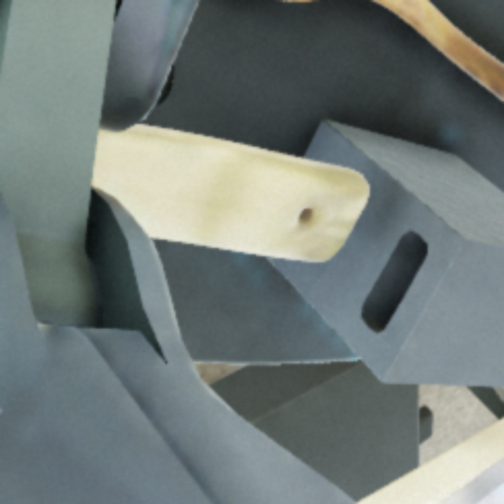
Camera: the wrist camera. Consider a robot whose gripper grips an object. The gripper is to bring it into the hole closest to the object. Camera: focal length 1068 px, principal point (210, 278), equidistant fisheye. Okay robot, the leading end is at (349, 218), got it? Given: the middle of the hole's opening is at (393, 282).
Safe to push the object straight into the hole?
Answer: Not yet. Tilt the object's back end 5° away from the camera, pivoting on its leading end. Move the object 13.8 mm down in the image and 4.0 mm toward the camera. Then slide it straight in.
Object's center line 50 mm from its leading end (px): (198, 196)
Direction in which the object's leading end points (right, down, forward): [0.73, 0.05, 0.68]
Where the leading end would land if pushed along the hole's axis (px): (390, 226)
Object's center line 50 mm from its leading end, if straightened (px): (185, 189)
